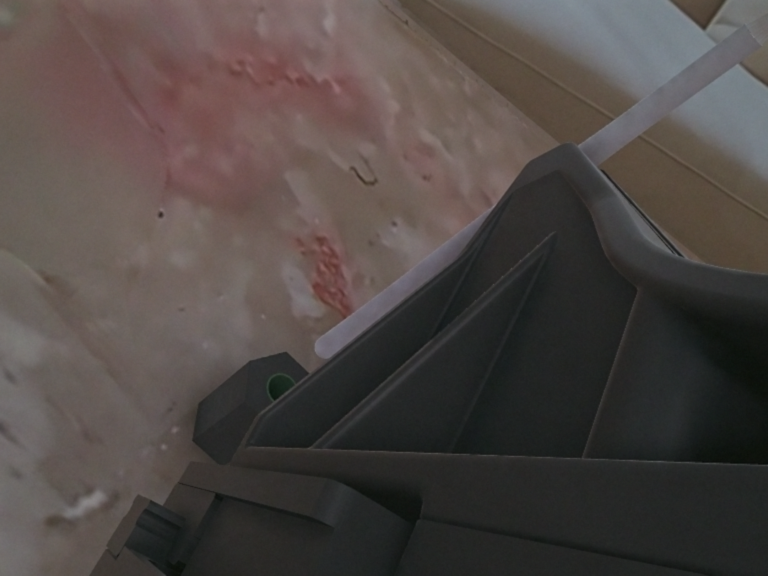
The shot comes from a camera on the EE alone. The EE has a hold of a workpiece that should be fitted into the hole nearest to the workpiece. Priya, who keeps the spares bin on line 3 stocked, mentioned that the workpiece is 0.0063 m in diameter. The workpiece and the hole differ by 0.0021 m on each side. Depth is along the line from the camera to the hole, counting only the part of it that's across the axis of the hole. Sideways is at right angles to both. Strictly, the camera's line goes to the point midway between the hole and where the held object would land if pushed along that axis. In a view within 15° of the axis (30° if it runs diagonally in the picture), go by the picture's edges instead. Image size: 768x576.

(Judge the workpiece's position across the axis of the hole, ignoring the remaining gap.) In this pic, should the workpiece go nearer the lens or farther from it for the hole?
Farther

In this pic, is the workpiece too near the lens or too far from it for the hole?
Too near
